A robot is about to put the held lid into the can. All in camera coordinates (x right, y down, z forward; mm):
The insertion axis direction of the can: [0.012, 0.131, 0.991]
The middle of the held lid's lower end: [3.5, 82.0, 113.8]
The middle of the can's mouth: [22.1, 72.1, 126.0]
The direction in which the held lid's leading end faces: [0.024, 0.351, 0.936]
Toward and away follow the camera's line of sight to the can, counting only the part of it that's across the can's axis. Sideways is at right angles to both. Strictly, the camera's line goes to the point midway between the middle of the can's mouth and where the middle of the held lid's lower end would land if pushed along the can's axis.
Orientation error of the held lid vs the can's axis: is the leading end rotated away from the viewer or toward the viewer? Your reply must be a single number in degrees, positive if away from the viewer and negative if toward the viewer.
13

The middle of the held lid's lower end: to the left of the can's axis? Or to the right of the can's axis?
left

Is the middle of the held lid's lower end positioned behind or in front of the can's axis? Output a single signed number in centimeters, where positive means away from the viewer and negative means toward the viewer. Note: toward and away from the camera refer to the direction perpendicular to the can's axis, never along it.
0.8
